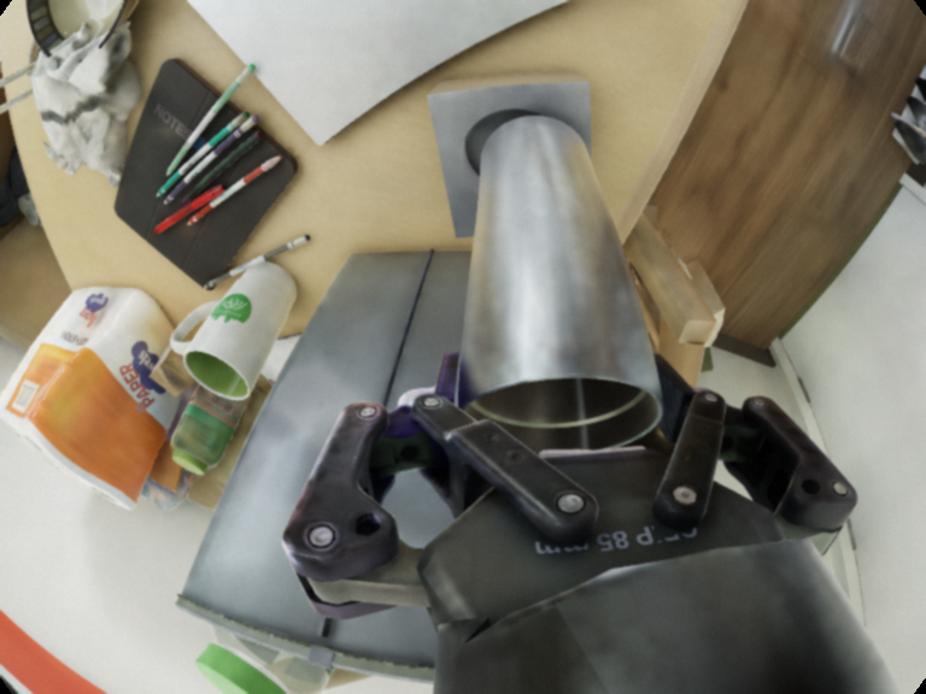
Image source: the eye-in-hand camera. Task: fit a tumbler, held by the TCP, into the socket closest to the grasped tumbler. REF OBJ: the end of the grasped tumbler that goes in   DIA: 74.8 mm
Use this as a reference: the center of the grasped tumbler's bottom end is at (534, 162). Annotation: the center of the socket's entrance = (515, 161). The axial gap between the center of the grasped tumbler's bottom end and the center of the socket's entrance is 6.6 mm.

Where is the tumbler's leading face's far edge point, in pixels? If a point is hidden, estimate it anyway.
(536, 204)
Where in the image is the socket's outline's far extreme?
(520, 209)
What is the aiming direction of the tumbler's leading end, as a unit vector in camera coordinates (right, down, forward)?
[0.07, -0.84, 0.55]
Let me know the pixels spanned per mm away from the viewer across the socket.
1.3
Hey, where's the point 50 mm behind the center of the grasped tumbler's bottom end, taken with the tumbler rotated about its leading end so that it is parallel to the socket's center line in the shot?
(538, 192)
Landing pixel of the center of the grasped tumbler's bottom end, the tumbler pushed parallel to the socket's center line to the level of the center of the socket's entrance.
(534, 159)
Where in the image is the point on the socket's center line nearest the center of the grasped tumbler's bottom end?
(516, 165)
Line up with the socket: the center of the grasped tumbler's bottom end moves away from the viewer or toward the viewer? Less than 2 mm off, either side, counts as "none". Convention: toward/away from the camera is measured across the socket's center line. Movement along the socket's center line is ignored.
none
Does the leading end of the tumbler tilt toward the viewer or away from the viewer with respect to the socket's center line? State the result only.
Toward
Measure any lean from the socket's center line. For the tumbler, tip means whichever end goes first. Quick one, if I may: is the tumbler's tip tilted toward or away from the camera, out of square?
Toward
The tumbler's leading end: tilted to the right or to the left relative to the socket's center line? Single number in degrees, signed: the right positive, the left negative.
-1
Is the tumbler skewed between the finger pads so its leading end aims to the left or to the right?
Right
